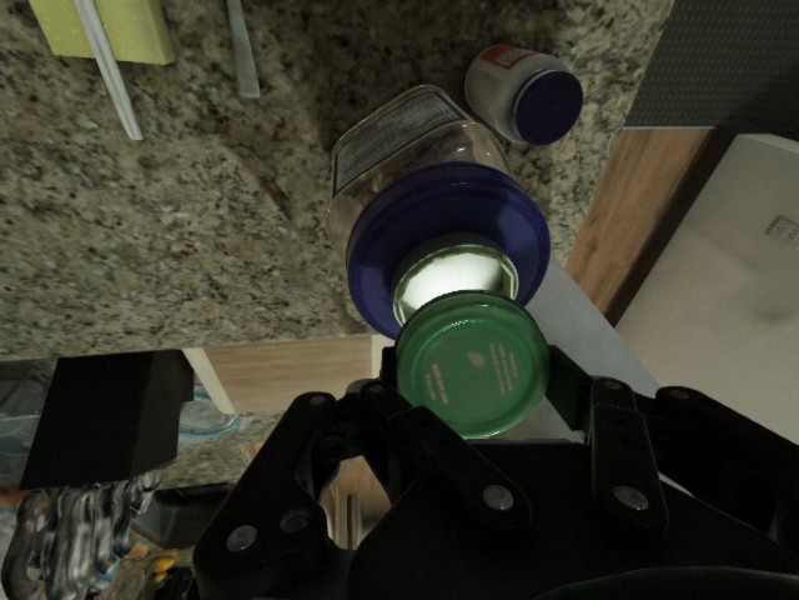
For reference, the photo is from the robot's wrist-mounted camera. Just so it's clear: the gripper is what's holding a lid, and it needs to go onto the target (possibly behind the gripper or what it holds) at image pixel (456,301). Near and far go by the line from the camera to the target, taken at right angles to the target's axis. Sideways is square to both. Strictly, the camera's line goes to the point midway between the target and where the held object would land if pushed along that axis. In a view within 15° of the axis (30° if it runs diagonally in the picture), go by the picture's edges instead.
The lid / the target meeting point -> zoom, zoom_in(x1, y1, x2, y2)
zoom_in(370, 170, 670, 470)
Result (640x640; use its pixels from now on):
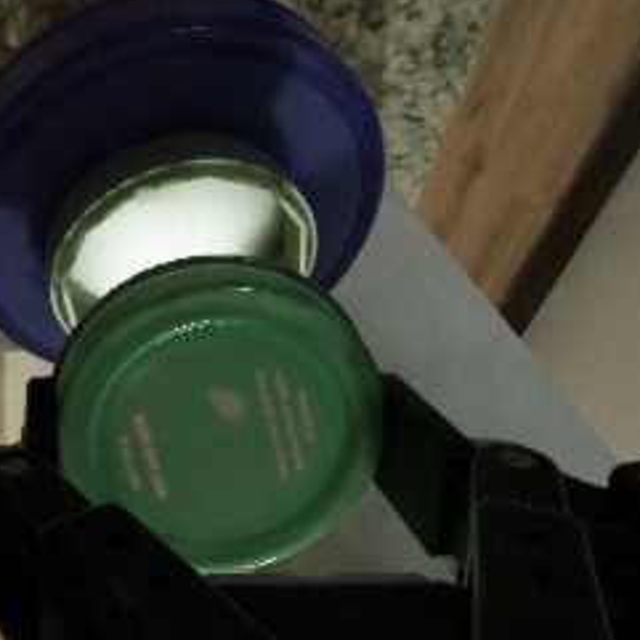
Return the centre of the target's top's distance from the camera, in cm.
18.1 cm
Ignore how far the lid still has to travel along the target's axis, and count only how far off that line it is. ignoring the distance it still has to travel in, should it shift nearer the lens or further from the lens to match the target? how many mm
nearer the lens, 9 mm
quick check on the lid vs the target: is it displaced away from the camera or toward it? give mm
away from the camera, 9 mm
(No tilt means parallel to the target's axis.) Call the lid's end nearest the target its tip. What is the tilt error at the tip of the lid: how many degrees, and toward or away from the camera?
23° away from the camera
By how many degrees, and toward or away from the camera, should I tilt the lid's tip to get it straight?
23 degrees, toward the camera.
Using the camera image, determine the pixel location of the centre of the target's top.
(184, 280)
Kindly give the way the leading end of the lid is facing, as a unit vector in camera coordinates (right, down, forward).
[0.00, -0.33, 0.94]
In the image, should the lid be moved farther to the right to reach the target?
Yes
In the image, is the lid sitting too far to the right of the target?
No
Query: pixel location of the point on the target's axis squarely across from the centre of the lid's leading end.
(220, 374)
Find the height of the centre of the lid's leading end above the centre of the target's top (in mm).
31 mm
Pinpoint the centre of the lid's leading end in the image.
(207, 405)
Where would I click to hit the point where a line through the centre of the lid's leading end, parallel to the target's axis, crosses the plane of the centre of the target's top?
(175, 311)
